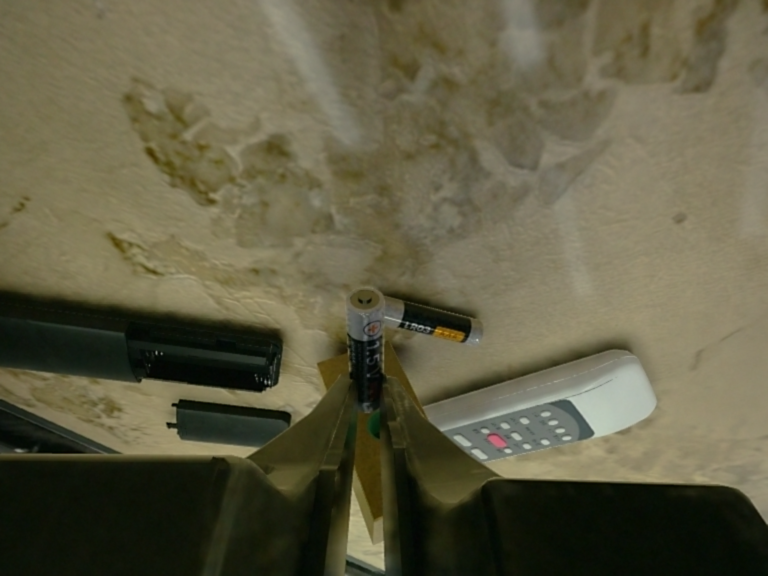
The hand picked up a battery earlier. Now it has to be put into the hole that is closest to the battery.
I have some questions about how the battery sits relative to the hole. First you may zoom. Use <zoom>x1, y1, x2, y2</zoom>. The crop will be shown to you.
<zoom>270, 320, 440, 490</zoom>
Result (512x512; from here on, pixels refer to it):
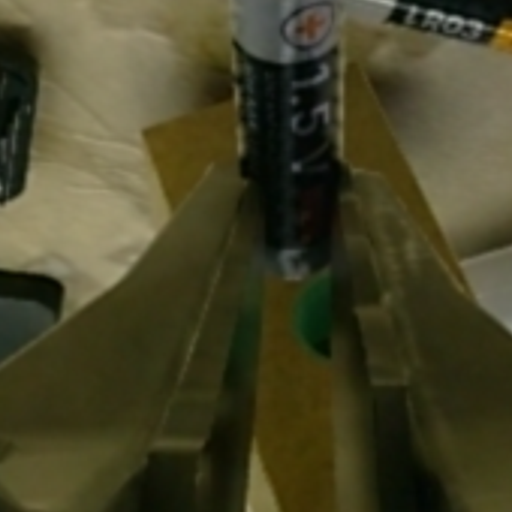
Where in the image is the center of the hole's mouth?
(343, 316)
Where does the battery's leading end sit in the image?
(292, 239)
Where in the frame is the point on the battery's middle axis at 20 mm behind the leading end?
(289, 115)
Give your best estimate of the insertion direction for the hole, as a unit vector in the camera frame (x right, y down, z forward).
[-0.03, 0.67, 0.74]
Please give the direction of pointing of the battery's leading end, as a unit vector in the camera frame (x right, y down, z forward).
[-0.01, 0.76, 0.65]
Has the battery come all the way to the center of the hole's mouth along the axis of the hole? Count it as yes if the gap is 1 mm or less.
No
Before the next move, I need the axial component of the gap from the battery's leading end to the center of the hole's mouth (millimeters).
23.0
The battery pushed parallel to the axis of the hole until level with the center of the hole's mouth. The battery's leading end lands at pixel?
(292, 334)
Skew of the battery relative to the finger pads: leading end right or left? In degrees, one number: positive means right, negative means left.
+1
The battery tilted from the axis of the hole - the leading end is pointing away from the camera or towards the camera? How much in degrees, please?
8° towards
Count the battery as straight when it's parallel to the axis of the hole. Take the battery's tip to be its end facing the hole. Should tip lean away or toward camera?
away
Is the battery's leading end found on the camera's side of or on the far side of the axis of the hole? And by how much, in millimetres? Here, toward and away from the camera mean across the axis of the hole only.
2.4 mm to the camera's side
